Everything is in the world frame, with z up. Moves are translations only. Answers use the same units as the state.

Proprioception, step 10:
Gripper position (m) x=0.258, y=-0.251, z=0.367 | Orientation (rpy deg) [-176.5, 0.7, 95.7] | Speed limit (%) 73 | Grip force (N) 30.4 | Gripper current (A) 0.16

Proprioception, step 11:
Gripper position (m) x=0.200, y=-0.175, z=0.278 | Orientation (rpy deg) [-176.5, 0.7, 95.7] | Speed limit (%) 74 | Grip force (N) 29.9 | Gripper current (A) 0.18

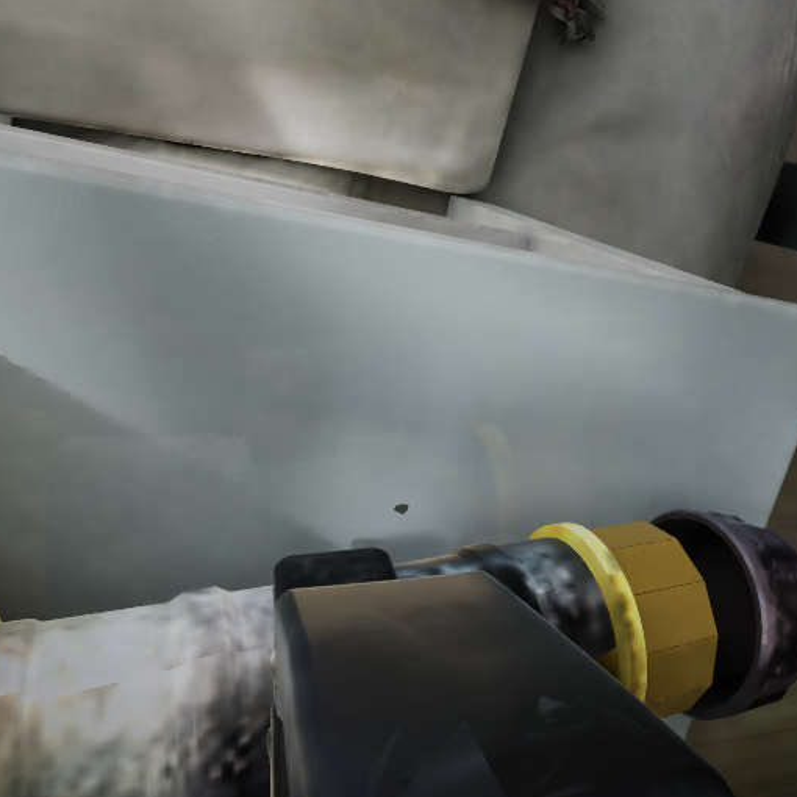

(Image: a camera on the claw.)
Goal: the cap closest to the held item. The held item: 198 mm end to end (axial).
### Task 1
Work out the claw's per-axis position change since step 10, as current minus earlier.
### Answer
x=-0.058, y=0.076, z=-0.089
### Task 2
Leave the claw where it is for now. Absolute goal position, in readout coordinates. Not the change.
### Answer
x=0.200, y=-0.175, z=0.278
